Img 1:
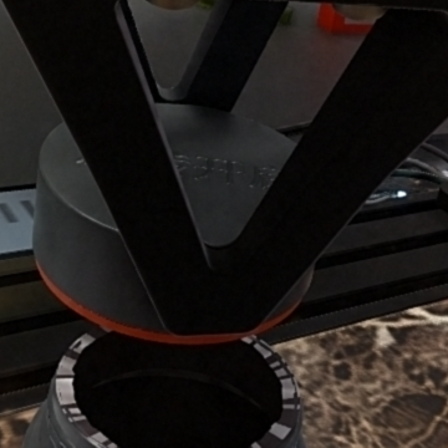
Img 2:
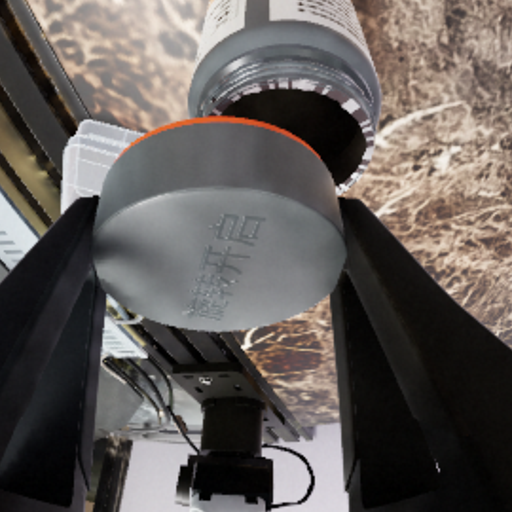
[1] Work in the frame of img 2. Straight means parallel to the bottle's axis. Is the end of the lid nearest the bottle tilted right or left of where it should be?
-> left
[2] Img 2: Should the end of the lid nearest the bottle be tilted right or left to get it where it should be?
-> right
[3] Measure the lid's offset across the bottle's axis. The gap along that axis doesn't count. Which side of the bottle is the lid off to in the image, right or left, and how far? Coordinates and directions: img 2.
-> Left, 15 mm
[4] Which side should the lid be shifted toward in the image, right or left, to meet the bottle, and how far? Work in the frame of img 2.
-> Right, 15 mm
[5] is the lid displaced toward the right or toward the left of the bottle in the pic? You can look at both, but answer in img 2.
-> toward the left
